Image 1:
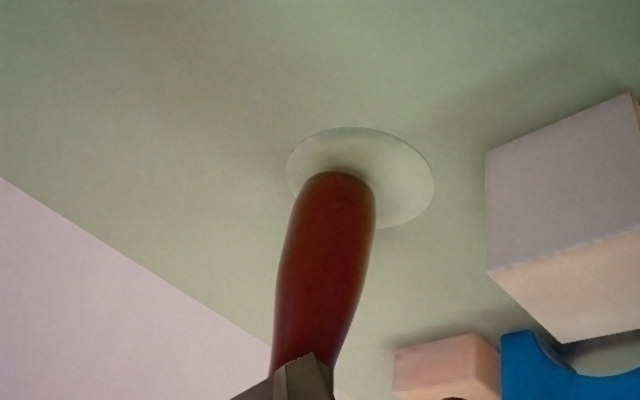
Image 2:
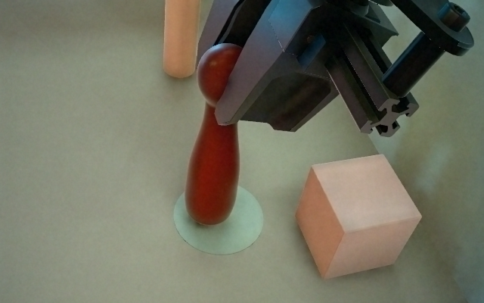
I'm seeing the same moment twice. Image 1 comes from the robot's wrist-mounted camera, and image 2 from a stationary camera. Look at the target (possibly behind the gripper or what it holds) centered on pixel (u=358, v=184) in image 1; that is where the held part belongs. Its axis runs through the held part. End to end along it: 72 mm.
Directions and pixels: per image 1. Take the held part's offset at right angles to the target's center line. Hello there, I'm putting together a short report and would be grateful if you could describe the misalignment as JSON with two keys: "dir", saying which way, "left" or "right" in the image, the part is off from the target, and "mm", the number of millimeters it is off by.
{"dir": "left", "mm": 4.0}
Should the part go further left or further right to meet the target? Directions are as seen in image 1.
right
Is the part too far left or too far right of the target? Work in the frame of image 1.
left
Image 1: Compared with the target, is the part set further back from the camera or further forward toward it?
Further back
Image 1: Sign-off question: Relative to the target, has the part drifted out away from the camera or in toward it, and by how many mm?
Out away from the camera, 1.5 mm
